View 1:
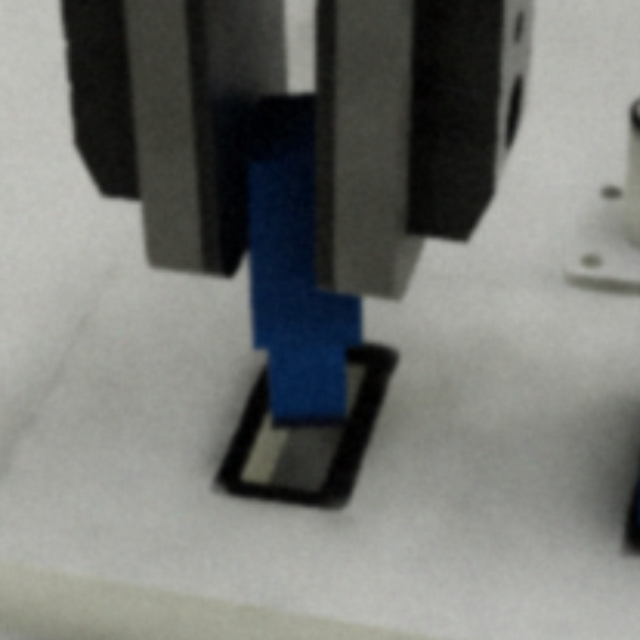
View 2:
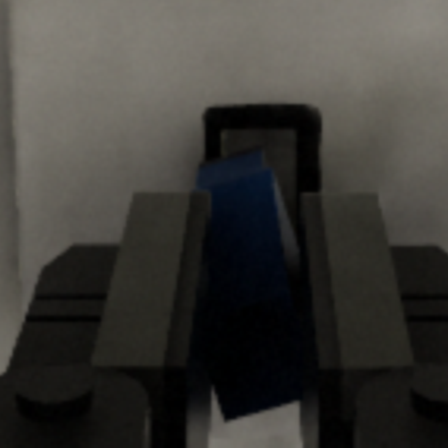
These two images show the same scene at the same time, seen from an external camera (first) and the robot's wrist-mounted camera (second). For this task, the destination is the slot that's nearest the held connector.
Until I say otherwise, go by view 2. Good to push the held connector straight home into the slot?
No. Turn the held connector 17° clockwise, as seen from its tail end. Then guide it straight in.
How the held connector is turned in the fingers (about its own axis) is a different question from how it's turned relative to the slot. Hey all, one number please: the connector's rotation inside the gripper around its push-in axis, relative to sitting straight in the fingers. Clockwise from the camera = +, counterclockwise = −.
-17°
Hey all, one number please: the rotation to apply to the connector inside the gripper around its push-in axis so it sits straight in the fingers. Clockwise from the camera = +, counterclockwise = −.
17°
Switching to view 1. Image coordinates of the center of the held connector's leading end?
[303, 361]
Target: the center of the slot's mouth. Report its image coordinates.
[305, 418]
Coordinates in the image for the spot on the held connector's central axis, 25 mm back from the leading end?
[299, 133]
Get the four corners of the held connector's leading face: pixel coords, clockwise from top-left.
[263, 300], [334, 297], [346, 426], [271, 429]
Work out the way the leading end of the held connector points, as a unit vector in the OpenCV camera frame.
[0.11, 0.77, 0.63]
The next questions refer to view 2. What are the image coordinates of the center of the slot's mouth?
[259, 218]
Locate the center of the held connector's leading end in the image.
[257, 236]
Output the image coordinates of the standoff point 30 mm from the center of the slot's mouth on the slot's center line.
[256, 346]
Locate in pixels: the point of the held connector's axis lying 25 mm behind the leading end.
[257, 354]
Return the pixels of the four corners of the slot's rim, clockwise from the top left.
[221, 128], [296, 127], [297, 306], [223, 307]
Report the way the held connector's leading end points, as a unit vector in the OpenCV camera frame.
[-0.04, -0.27, 0.96]
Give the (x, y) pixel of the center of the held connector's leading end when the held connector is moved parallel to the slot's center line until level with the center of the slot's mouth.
[258, 214]
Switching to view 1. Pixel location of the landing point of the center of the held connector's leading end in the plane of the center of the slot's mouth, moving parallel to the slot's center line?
[304, 414]
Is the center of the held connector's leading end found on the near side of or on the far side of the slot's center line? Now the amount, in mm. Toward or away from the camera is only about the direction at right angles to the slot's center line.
Far side, 0.5 mm
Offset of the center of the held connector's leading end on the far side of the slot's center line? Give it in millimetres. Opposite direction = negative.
0.5
